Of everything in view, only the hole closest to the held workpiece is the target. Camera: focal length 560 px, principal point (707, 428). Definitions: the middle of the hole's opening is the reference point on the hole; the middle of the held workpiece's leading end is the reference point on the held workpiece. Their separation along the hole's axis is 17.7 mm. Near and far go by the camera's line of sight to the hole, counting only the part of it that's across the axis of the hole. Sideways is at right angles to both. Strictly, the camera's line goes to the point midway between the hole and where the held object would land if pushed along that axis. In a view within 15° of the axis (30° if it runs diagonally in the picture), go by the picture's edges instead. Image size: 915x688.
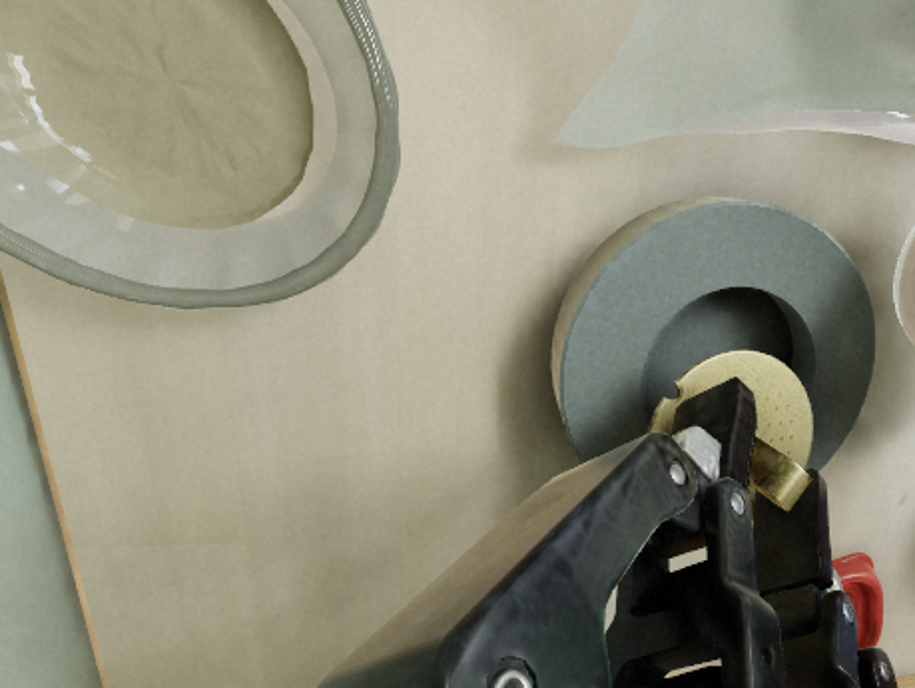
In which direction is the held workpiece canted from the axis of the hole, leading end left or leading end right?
Left
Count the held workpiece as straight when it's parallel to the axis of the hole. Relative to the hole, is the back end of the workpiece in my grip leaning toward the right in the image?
Yes
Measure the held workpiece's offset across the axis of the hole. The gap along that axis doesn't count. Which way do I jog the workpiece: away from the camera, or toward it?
toward
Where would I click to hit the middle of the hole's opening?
(732, 382)
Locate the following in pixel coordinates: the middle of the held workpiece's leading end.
(731, 447)
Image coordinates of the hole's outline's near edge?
(671, 317)
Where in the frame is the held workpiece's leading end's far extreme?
(784, 499)
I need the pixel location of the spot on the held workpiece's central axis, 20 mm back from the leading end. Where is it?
(770, 468)
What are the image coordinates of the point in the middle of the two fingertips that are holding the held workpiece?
(754, 441)
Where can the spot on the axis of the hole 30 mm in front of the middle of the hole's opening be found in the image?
(773, 419)
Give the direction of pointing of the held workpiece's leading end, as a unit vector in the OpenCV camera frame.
[-0.49, -0.24, 0.84]
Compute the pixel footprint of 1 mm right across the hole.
3.1
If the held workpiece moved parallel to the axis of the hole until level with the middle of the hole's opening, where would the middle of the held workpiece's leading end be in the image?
(711, 424)
